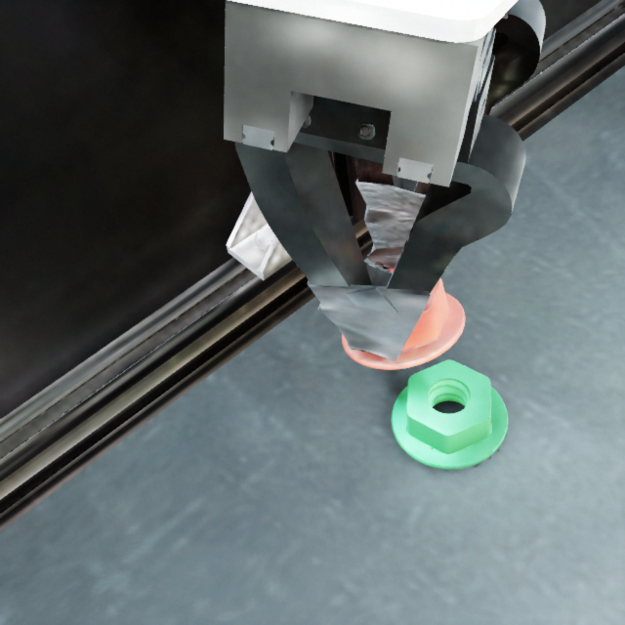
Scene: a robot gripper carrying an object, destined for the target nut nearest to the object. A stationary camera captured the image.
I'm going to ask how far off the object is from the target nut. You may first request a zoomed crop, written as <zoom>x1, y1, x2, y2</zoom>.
<zoom>280, 240, 550, 510</zoom>
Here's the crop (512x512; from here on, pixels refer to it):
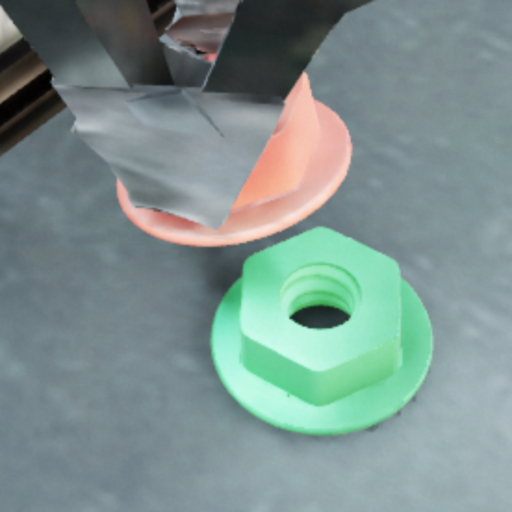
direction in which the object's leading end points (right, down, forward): [0.26, 0.78, 0.57]

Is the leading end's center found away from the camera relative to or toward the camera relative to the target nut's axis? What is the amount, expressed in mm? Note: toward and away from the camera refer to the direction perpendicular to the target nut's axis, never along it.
6 mm away

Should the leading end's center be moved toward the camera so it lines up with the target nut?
yes
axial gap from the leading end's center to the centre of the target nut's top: 23 mm
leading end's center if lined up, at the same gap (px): (317, 200)
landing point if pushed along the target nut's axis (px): (240, 264)

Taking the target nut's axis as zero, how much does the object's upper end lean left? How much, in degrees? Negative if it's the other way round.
9

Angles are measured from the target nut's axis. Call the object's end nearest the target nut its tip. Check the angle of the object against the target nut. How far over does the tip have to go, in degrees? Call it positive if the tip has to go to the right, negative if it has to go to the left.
-9°

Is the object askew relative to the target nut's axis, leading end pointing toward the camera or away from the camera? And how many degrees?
13° toward

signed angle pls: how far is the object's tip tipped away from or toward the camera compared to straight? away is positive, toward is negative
-13°
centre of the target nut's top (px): (319, 294)
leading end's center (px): (233, 170)
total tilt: 16°
